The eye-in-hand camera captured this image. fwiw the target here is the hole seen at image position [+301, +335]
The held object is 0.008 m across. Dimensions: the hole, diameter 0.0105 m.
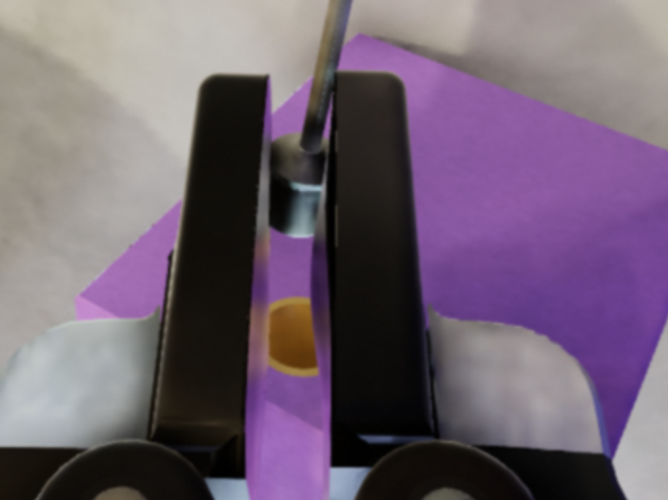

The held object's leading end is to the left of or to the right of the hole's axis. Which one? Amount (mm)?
Left, 2.2 mm

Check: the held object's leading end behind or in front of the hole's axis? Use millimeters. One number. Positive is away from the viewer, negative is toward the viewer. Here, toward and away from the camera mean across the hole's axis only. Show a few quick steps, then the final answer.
Leading end at (295, 215), hole at (301, 335)
Gap along the axis ≈ 27.6 mm
Pushed straight in, it lands at (278, 381)
Its miss has a component of 48.5 px toward the viewer
Scale that way ≈ 6.51 px/mm
Offset = 48.5 / 6.51 = 7.5 mm
Final answer: -7.5

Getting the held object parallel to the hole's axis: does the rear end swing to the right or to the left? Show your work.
Leading end at (295, 215)
20 mm back along its center line: (328, 55)
If it were straight, that would be at (311, 55)
The difference has a component of 16.9 px to the right
At about 11.01 px/mm, that's 16.9 / 11.01 = 1.5 mm
Its rear end leans asin(1.5 / 20) = 4° that way, so its leading end points to the left
Final answer: Left
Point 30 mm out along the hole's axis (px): (323, 154)
